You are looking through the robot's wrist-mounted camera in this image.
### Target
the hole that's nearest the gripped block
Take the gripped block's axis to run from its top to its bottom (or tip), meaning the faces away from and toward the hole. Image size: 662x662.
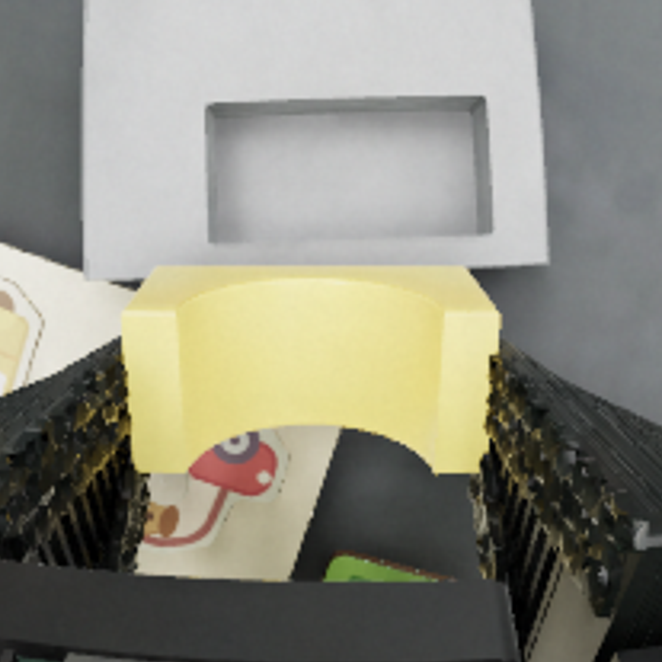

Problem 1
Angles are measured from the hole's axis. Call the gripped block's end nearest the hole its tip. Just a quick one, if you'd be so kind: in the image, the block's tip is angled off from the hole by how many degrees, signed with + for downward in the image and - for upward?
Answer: -15°
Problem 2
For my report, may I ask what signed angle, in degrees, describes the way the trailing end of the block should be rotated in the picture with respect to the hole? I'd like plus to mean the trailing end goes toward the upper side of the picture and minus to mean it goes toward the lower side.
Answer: +15°
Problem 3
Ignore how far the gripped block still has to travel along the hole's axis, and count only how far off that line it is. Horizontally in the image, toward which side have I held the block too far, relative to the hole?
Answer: The left.
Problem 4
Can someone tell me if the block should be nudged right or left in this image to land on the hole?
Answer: It should be nudged right.
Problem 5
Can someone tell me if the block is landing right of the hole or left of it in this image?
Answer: It's landing left of it.
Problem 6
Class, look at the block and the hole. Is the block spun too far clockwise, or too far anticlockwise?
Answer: clockwise
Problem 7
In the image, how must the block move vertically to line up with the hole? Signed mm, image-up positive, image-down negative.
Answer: +34 mm
